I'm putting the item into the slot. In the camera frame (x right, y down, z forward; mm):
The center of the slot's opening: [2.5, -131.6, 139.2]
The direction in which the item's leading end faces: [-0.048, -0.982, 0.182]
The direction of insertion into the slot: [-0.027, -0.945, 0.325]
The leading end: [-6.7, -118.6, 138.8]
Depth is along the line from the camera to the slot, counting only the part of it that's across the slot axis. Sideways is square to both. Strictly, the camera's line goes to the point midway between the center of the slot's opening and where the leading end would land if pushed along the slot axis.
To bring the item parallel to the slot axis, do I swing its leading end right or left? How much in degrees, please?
Right, 1°
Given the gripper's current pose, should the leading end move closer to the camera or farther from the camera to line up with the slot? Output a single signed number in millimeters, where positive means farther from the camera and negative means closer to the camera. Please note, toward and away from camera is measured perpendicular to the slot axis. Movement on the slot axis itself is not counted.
-3.5
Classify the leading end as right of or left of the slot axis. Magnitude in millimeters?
Left, 9.6 mm
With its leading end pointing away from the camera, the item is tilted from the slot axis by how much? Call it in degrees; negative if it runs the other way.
-8
